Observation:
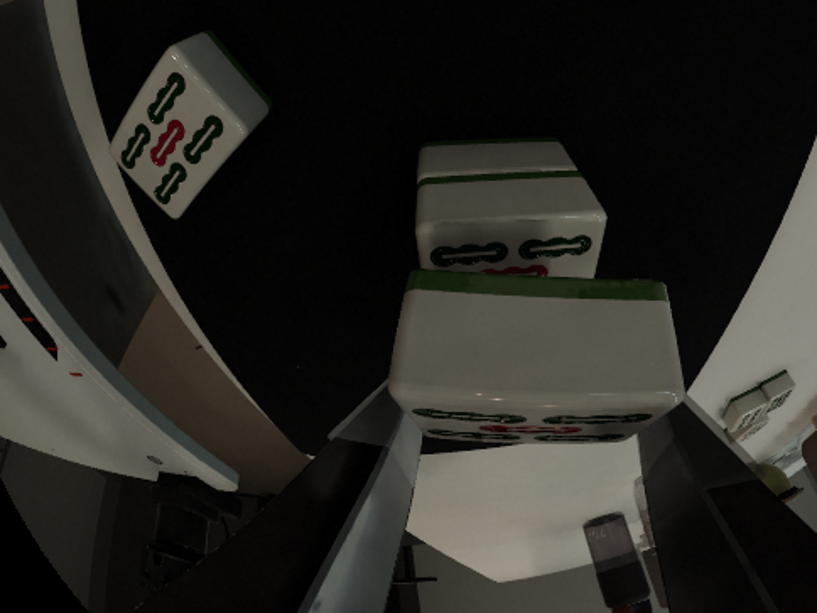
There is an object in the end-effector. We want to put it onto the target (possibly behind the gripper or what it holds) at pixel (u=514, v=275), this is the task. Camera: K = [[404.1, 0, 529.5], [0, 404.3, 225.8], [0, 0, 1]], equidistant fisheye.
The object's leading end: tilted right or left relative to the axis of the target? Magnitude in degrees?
Right, 14°
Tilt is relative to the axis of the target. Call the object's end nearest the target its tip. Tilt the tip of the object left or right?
Left
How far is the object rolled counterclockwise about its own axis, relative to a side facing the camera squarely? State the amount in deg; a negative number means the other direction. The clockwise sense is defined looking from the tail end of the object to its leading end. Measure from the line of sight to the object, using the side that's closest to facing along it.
-5
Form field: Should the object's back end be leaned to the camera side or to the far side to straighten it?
The back end should be leaned 10° to the camera side.
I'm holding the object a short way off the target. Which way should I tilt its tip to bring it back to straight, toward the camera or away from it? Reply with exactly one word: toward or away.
away
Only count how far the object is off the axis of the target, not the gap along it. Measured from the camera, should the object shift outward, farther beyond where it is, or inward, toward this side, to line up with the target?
Outward
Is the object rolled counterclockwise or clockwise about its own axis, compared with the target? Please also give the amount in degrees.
Counterclockwise, 2°
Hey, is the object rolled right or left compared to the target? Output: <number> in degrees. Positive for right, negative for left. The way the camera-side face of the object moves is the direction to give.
-2
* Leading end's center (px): (532, 319)
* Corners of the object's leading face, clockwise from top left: (406, 264), (669, 277), (619, 353), (431, 346)
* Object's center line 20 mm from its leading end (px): (532, 420)
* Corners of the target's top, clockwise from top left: (417, 225), (612, 215), (587, 311), (429, 326)
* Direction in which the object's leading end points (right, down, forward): [0.01, -0.76, 0.65]
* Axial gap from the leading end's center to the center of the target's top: 19.7 mm
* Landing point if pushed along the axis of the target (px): (514, 254)
